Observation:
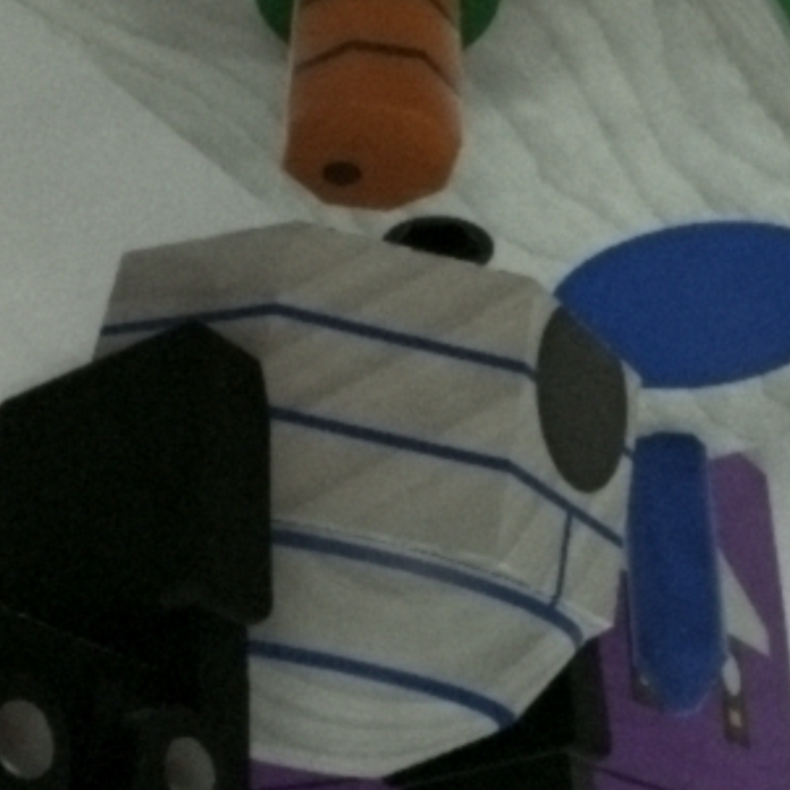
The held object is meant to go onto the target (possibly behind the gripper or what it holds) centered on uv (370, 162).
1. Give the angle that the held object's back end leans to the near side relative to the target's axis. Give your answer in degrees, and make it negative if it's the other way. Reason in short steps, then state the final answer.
If it were straight, the held object would be seen about 60° from end-on
It's seen about 68° from end-on
Its back end leans 68 - 60 = 8° to the far side, so its leading end points to the near side
So: -8

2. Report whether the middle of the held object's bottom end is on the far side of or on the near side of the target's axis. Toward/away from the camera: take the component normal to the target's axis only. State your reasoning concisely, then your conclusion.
Leading end at (368, 354), target at (370, 162)
Gap along the axis ≈ 21.1 mm
Pushed straight on, it lands at (373, 137)
Its miss has a component of 25.7 px to the near side
Scale that way ≈ 7.32 px/mm
Offset = 25.7 / 7.32 = 3.5 mm
So: near side

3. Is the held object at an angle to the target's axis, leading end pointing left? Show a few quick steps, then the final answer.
Leading end at (368, 354)
30 mm back along its center line: (291, 747)
If it were straight, that would be at (363, 745)
The difference has a component of 73.5 px left
At about 15.0 px/mm, that's 73.5 / 15.0 = 4.9 mm
Its back end leans asin(4.9 / 30) = 9° that way, so its leading end points right
So: no

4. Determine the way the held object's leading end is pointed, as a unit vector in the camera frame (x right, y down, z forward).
[0.15, -0.84, 0.52]
